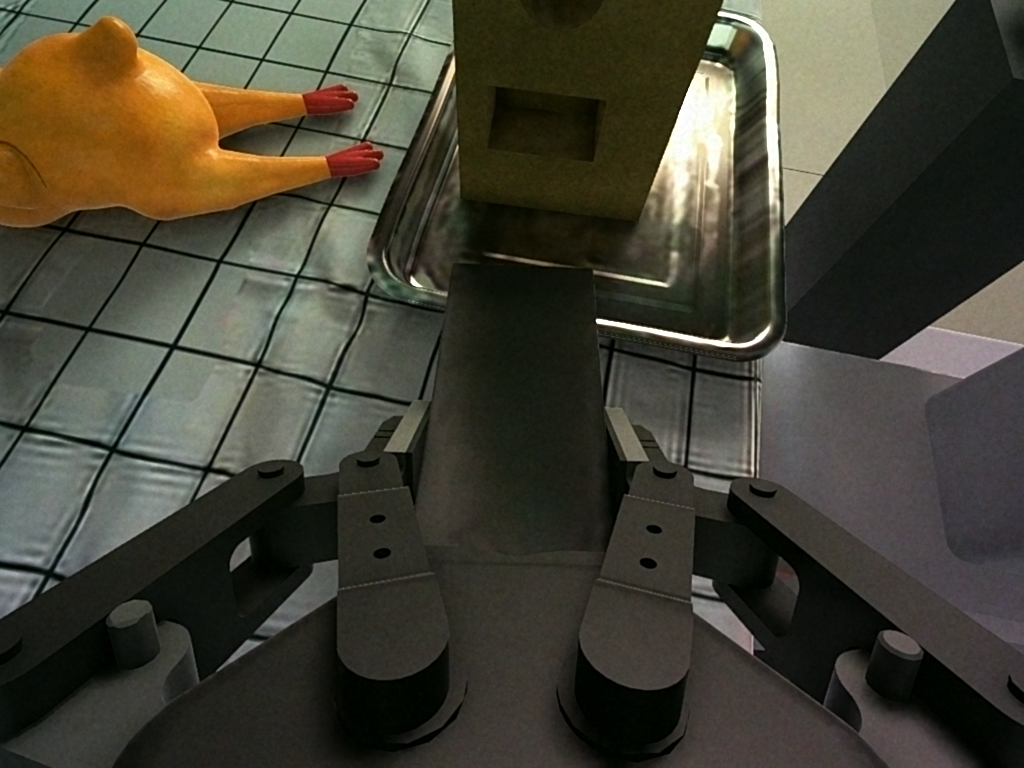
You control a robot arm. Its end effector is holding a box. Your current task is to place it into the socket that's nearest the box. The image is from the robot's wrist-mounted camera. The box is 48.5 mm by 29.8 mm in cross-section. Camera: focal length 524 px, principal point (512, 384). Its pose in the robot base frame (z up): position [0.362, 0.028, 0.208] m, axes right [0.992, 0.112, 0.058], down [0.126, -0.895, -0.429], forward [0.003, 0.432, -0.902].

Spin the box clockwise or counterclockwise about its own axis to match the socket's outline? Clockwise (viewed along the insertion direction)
clockwise
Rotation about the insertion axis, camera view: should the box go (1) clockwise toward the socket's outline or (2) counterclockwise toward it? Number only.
1
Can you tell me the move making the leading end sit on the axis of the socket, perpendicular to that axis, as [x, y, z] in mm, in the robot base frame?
[0.0, 0.0, 0.2]
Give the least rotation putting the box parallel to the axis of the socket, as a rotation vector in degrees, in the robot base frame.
[13, 0, -3]
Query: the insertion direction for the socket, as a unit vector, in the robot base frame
[0.00, 1.00, 0.00]
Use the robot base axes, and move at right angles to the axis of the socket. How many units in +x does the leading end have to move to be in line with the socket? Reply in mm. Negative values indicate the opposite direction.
0.0
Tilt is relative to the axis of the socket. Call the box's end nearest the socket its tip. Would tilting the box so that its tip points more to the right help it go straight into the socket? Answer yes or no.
yes
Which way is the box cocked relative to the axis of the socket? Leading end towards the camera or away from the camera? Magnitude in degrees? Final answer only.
away, 13°
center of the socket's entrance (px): (543, 126)
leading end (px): (522, 296)
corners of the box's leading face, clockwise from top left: (452, 260), (594, 265), (584, 328), (457, 323)
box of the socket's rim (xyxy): [486, 85, 608, 162]
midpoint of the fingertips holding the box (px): (516, 440)
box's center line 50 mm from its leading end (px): (518, 408)
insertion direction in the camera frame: [0.11, -0.89, 0.43]
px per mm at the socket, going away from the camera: 2.0
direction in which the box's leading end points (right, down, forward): [0.04, -0.78, 0.63]
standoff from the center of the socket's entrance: 90.0 mm
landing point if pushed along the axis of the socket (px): (543, 126)
